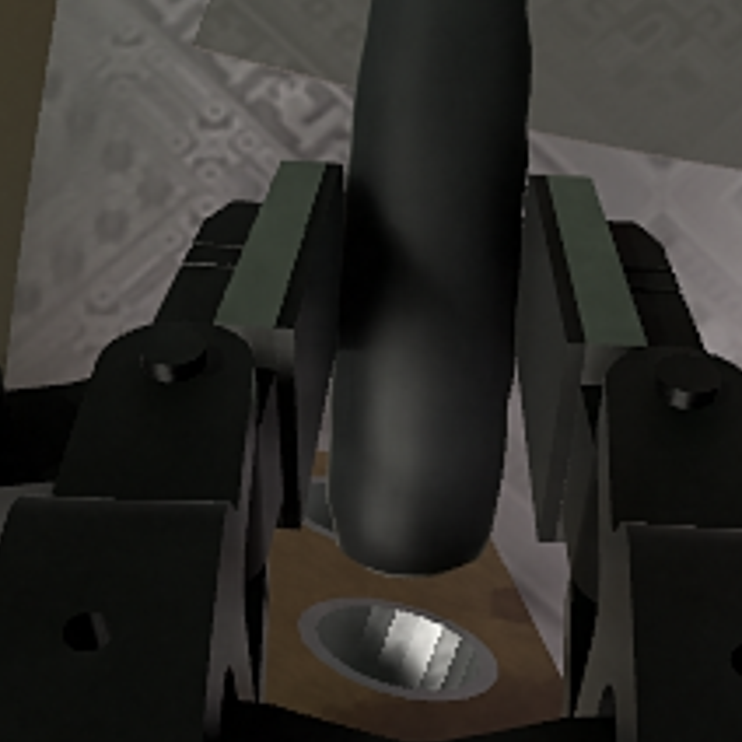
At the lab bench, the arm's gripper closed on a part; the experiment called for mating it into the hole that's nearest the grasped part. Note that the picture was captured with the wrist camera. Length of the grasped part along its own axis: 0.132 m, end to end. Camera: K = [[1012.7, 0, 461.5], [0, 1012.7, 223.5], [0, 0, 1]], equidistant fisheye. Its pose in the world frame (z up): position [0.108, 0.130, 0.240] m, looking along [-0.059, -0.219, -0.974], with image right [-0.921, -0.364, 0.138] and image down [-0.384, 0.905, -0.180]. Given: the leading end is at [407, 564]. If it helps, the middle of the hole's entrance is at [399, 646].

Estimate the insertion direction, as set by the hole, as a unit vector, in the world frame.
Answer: [-0.08, 0.92, -0.39]
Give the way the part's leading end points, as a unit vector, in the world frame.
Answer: [-0.30, 0.87, -0.39]
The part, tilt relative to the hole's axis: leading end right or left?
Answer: right
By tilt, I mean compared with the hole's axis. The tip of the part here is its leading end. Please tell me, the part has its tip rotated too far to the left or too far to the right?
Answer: Too far to the right.
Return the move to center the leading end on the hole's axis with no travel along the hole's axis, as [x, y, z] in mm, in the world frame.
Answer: [-2.6, 0.6, 2.0]
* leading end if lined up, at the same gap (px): [425, 578]
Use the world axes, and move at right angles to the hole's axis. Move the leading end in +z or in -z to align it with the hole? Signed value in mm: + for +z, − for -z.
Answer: 2.0
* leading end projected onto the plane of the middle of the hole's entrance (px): [382, 632]
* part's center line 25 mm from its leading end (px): [423, 389]
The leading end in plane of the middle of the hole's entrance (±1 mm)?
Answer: no
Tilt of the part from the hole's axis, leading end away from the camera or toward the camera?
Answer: away
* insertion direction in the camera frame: [-0.31, 0.93, 0.18]
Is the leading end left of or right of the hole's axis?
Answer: left
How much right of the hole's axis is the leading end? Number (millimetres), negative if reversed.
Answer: -2.9
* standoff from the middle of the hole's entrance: 11.6 mm
